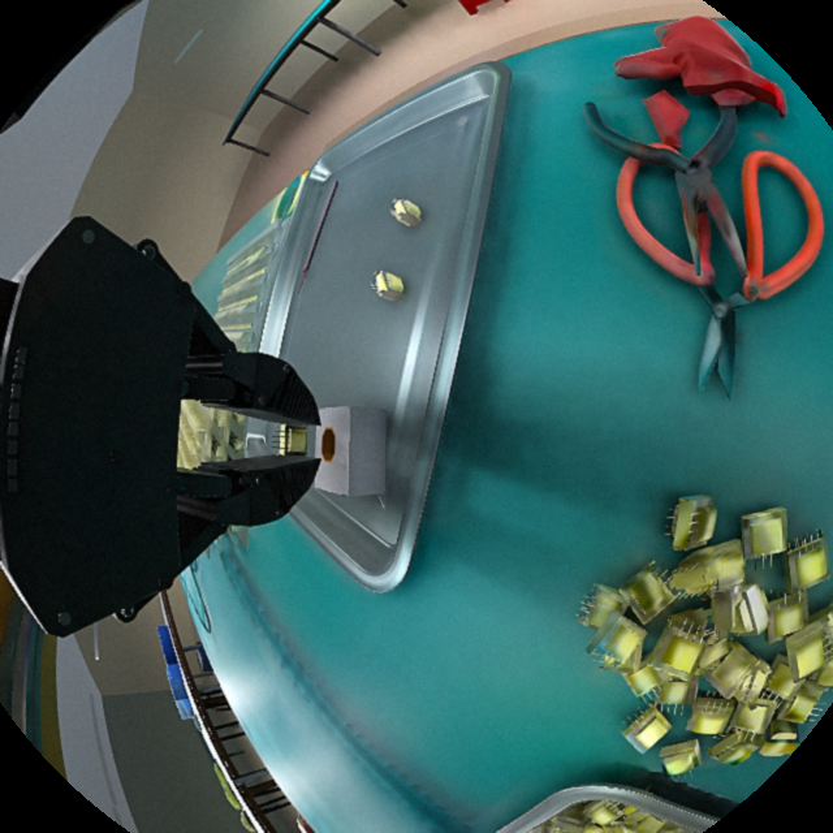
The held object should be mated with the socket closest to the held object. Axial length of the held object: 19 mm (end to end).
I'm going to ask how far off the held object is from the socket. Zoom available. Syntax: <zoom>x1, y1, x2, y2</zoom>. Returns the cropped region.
<zoom>240, 370, 380, 510</zoom>
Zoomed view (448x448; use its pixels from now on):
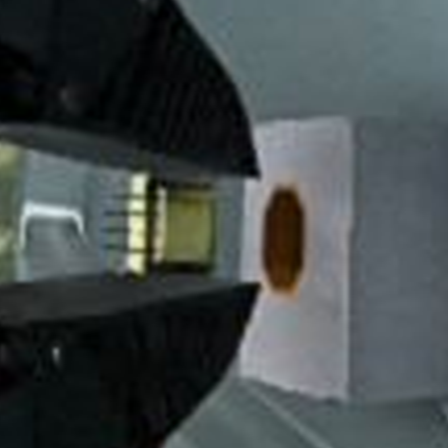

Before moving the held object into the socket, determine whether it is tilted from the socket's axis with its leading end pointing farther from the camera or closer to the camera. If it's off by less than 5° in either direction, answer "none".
none

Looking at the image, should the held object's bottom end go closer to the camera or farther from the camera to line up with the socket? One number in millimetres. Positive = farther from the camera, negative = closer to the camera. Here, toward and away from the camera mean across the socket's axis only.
7.0

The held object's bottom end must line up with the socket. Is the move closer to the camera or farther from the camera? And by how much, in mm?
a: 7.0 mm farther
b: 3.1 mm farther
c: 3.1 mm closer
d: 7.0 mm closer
a

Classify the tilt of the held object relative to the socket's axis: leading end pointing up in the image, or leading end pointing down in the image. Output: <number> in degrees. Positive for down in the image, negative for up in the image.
1

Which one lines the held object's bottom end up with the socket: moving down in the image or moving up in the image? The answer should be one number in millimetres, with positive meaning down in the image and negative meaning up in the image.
1.7
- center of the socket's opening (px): (282, 239)
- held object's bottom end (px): (208, 227)
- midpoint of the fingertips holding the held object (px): (190, 226)
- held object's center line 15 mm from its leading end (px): (133, 223)
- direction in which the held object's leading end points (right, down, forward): [0.68, 0.08, 0.72]

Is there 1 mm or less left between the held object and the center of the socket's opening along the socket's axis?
no
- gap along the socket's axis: 20.1 mm
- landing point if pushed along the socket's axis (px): (301, 230)
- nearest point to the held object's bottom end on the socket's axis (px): (191, 236)
